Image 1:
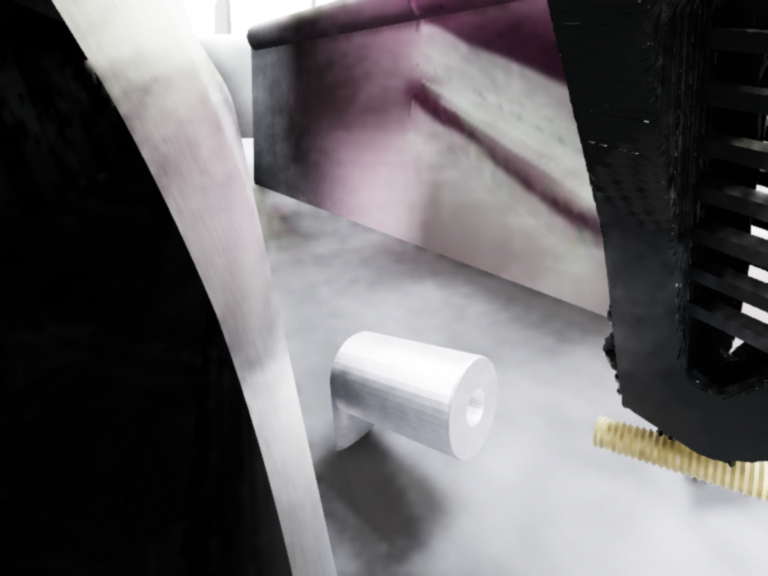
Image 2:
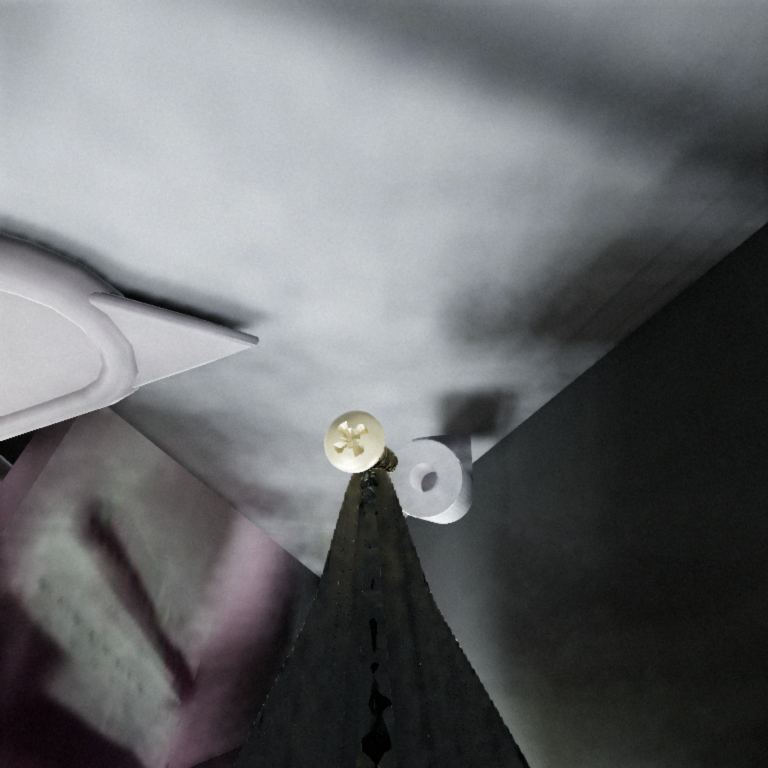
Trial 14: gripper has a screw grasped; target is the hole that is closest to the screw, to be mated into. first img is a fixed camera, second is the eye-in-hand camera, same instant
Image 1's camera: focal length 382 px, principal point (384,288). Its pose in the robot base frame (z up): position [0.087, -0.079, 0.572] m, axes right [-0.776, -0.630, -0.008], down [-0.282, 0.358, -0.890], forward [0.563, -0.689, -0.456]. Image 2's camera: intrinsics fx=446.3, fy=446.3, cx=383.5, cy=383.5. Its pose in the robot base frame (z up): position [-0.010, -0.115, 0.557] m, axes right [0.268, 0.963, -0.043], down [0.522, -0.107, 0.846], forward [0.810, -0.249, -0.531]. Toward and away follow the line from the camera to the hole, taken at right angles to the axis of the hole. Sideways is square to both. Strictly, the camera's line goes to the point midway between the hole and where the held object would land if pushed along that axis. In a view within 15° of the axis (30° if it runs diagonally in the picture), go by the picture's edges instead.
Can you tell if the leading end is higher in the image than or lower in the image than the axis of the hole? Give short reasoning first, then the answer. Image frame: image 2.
Leading end at (385,462), hole at (423,477)
Gap along the axis ≈ 22.4 mm
Pushed straight in, it lands at (406,475)
Its miss has a component of 3.0 px toward the top of the picture
Scale that way ≈ 3.52 px/mm
Offset = 3.0 / 3.52 = 0.9 mm
Final answer: higher

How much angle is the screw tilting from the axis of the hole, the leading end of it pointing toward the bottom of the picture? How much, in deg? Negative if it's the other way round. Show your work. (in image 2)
Leading end at (385,462)
20 mm back along its center line: (361,446)
If it were straight, that would be at (359,445)
The difference has a component of 1.0 px toward the bottom of the picture
At about 4.87 px/mm, that's 1.0 / 4.87 = 0.2 mm
Its rear end leans asin(0.2 / 20) = 1° that way, so its leading end points toward the top of the picture
Final answer: -1
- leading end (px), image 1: (597,430)
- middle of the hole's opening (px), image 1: (475,407)
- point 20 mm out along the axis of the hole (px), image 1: (576,439)
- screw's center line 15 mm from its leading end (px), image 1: (701,461)
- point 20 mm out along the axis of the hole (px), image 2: (408,466)
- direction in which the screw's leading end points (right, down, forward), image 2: [0.25, 0.32, 0.91]
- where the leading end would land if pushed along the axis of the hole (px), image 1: (486,398)
